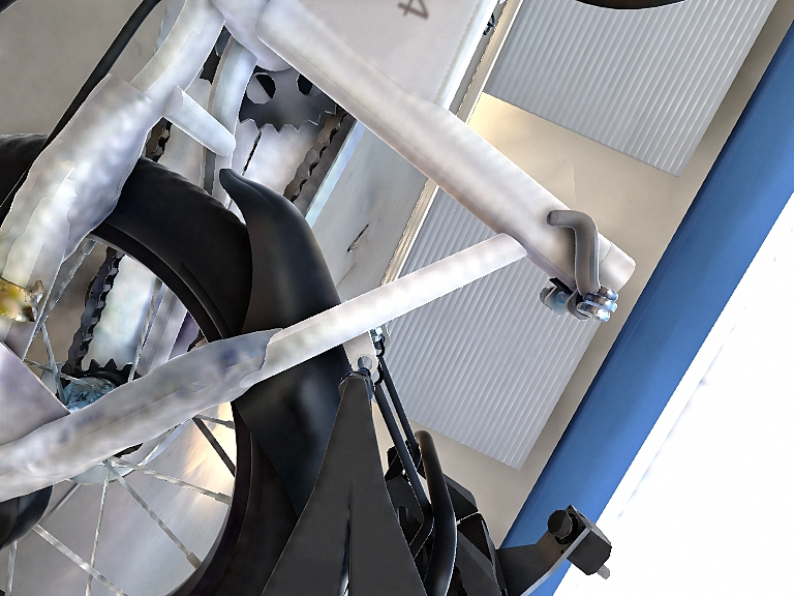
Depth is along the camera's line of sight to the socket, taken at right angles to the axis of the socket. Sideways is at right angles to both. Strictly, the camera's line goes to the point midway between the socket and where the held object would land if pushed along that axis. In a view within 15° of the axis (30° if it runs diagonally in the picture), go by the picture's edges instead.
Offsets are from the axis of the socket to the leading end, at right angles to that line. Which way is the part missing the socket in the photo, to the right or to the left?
It's missing it to the right.

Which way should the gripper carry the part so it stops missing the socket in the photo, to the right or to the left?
It should carry it to the left.

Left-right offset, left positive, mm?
-1.7 mm

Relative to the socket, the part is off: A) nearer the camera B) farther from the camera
A

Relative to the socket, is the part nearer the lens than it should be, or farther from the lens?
Nearer
